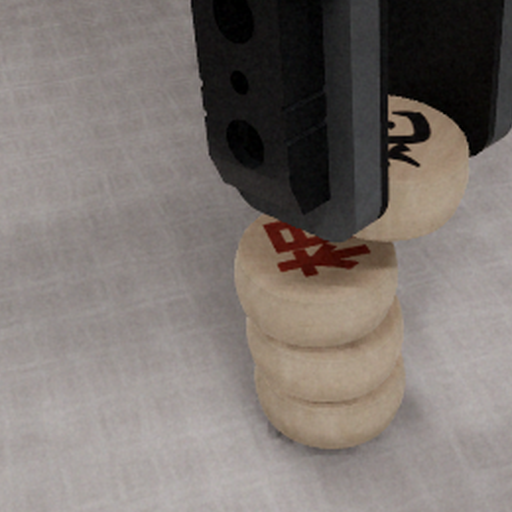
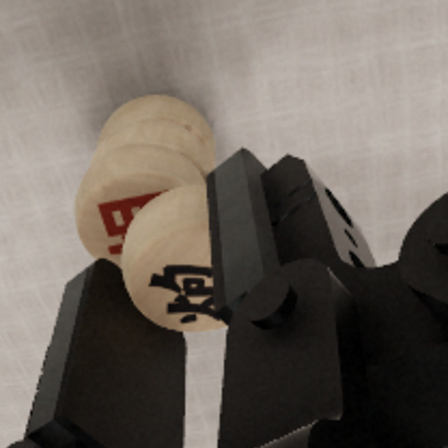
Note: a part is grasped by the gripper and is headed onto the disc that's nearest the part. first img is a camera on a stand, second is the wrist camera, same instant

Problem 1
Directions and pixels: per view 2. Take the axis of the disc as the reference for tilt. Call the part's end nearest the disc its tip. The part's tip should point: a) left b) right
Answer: b
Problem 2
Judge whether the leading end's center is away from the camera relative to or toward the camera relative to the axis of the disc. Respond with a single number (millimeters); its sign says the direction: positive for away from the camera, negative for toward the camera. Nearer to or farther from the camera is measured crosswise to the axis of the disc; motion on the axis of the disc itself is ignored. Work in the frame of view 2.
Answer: -2.4
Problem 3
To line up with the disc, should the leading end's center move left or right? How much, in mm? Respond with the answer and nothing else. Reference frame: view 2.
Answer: left, 8.9 mm
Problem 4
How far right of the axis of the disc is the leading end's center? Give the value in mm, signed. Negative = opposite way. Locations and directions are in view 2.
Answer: 8.9
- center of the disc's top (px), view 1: (316, 243)
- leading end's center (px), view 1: (375, 195)
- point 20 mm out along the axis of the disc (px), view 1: (318, 128)
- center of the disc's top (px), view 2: (142, 229)
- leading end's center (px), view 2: (195, 239)
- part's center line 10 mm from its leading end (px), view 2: (202, 279)
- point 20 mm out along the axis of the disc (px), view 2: (140, 308)
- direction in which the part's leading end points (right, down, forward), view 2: [-0.07, -0.61, 0.79]
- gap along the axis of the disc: 6.3 mm
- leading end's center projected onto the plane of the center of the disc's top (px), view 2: (193, 217)
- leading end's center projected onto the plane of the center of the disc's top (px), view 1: (372, 229)
